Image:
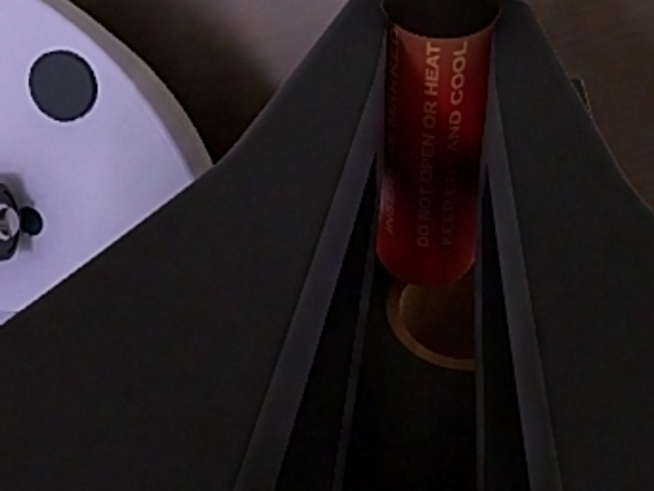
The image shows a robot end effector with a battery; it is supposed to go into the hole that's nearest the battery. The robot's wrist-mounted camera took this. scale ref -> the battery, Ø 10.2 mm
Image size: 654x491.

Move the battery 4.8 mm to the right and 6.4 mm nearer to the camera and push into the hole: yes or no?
No. Swing the battery's back end 6° to the right, pivoting on its leading end. Then make that move, and slide it straight in.

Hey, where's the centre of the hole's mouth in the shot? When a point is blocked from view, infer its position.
x=460, y=311

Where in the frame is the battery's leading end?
x=426, y=251

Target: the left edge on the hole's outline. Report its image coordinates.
x=400, y=297

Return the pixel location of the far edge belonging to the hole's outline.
x=470, y=267

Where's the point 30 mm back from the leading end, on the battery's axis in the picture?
x=438, y=40

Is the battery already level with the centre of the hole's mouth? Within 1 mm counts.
yes

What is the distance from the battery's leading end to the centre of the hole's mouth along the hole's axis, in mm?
0.6 mm

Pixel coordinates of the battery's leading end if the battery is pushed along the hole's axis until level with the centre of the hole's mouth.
x=425, y=255
